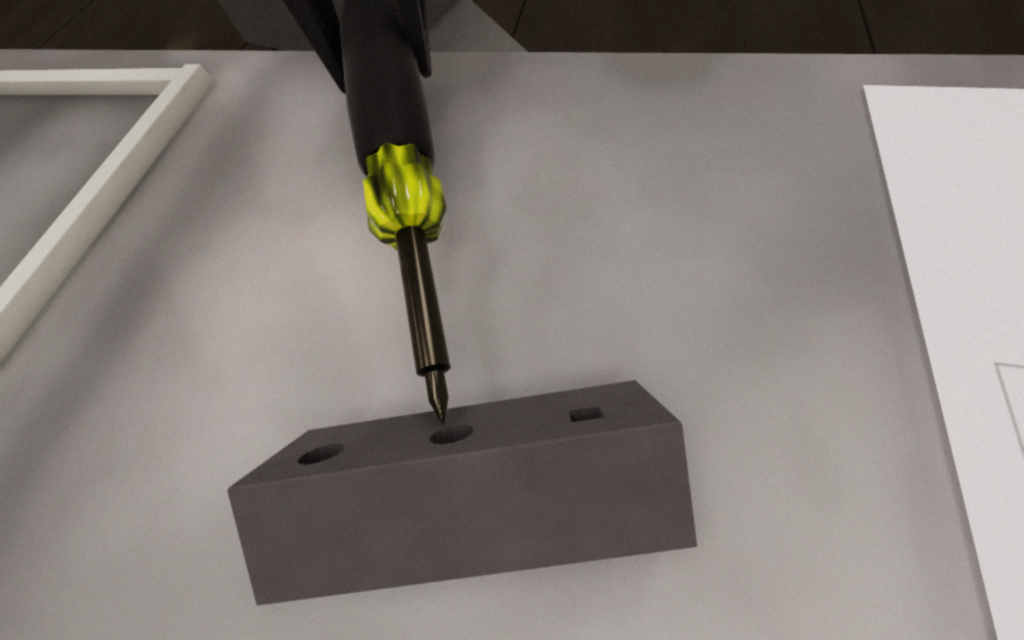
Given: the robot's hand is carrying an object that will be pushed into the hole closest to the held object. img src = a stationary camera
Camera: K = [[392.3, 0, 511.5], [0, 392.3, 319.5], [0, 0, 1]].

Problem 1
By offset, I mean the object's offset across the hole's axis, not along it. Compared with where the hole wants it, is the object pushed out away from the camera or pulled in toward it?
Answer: Pushed out
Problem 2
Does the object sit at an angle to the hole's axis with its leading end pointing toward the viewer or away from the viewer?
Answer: toward
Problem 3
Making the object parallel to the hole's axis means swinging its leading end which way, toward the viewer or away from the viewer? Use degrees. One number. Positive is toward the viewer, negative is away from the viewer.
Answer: -30
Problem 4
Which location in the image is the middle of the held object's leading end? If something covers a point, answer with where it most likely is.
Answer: [443, 426]
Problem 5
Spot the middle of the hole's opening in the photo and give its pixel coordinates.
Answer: [451, 434]
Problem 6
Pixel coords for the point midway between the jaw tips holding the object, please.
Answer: [389, 85]
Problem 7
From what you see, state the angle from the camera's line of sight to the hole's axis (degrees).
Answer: 70°
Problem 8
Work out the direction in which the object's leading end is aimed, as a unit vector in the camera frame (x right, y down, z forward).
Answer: [0.24, 0.88, -0.40]
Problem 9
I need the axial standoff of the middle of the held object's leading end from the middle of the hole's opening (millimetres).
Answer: 0 mm
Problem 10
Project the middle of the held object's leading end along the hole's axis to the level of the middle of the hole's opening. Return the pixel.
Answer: [443, 428]
